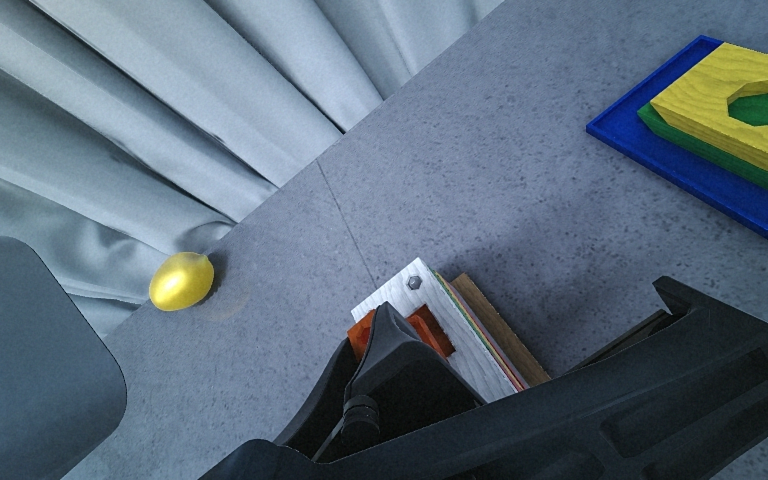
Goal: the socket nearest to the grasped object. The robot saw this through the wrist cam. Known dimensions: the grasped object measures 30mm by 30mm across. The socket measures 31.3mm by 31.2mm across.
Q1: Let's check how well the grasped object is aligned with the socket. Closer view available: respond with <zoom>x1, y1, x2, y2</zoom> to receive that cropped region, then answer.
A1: <zoom>300, 260, 520, 480</zoom>
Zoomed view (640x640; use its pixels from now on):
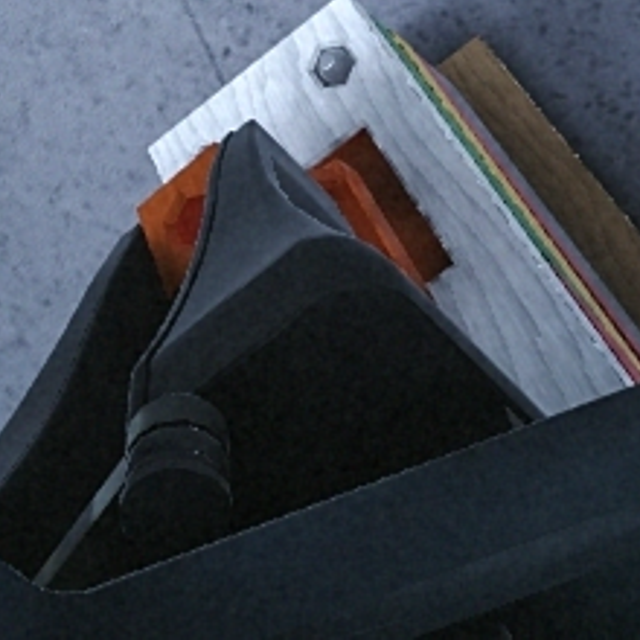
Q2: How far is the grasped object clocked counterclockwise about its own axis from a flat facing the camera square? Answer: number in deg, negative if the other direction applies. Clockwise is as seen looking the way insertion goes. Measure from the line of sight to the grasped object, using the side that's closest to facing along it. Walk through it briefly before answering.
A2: Across its leading end, its midline runs from x=269, y=338 to x=396, y=234
Square to the camera, that would run from x=297, y=370 to x=365, y=207
So it's rolled about 32° clockwise
Answer: -32
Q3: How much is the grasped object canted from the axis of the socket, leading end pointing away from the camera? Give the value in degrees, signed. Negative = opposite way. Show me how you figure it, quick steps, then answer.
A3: Leading end at x=332, y=287
30 mm back along its center line: x=234, y=238
If it were straight, that would be at x=253, y=269
The difference has a component of 28.0 px away from the camera
At about 5.71 px/mm, that's 28.0 / 5.71 = 4.9 mm
Its tail end leans asin(4.9 / 30) = 9° that way, so its leading end points towards the camera
Answer: -9
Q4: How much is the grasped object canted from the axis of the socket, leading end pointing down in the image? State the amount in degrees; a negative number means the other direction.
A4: 7
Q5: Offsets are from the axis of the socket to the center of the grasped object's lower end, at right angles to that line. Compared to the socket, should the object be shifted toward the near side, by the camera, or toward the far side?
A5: Toward the far side, 4.4 mm.
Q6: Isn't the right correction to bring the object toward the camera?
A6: No
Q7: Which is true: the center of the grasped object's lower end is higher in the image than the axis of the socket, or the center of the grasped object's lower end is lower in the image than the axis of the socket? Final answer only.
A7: lower
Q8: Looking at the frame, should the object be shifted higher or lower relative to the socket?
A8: Higher
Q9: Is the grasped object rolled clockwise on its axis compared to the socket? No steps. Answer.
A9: no
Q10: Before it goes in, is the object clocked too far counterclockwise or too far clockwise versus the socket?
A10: counterclockwise
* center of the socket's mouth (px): x=341, y=238
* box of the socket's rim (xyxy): [239, 121, 456, 365]
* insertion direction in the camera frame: [0.47, 0.38, 0.79]
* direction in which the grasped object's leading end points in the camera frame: [0.57, 0.50, 0.65]
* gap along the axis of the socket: 8.9 mm
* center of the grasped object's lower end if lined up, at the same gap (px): x=321, y=231
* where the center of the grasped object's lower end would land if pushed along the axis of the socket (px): x=351, y=291
